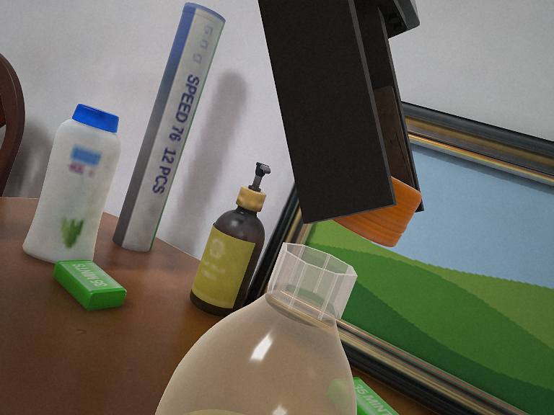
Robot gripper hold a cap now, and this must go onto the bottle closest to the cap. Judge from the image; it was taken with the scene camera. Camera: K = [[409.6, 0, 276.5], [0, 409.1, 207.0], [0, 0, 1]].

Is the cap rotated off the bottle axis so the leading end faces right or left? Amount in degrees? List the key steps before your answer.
Leading end at (350, 221)
10 mm back along its center line: (366, 194)
If it were straight, that would be at (361, 192)
The difference has a component of 4.8 px right
At about 3.16 px/mm, that's 4.8 / 3.16 = 1.5 mm
Its top leans asin(1.5 / 10) = 9° that way, so its leading end points left
Answer: Left, 9 degrees

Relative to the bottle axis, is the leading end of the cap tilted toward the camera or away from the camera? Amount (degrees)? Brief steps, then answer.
If it were straight, the cap would be seen about 84° from end-on
It's seen about 81° from end-on
Its top leans 84 - 81 = 3° toward the camera, so its leading end points away from the camera
Answer: Away, 3 degrees

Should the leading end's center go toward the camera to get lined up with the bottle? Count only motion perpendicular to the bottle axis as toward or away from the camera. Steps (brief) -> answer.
Leading end at (350, 221), bottle at (319, 258)
Gap along the axis ≈ 14.4 mm
Pushed straight on, it lands at (335, 261)
Its miss has a component of 2.7 px away from the camera
Scale that way ≈ 0.66 px/mm
Offset = 2.7 / 0.66 = 4.1 mm
Answer: Yes

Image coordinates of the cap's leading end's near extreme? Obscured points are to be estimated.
(348, 229)

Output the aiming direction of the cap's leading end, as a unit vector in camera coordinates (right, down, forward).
[-0.46, 0.86, 0.21]

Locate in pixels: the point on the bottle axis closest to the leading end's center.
(334, 217)
